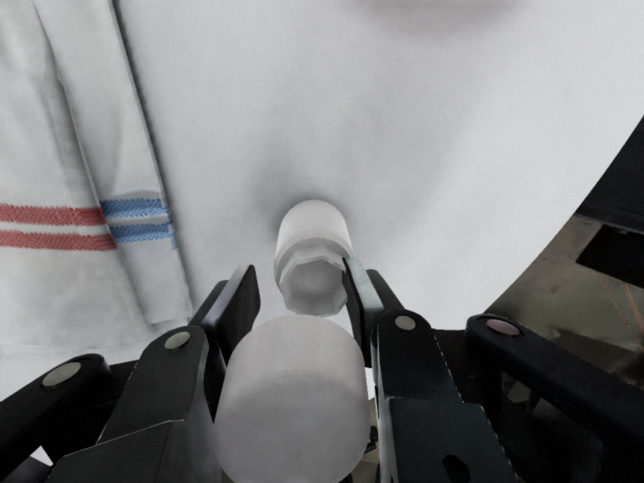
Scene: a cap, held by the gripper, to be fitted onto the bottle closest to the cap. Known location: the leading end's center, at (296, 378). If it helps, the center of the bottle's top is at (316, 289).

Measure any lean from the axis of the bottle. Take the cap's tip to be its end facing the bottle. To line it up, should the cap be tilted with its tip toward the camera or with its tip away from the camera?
Tilt it 5° with its tip toward the camera.
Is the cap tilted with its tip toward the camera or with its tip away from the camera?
It's tilted 5° with its tip away from the camera.
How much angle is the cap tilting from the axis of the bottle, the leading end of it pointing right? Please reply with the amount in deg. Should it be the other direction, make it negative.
0
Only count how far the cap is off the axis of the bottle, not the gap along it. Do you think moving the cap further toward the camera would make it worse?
No
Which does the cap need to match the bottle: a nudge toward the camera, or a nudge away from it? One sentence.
It needs a nudge toward the camera.
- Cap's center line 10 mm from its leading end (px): (295, 420)
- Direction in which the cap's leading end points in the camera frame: [-0.07, -0.25, 0.97]
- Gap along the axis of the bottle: 34.3 mm
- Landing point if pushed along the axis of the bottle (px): (300, 296)
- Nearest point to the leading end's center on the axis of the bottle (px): (323, 367)
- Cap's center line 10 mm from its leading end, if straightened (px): (295, 424)
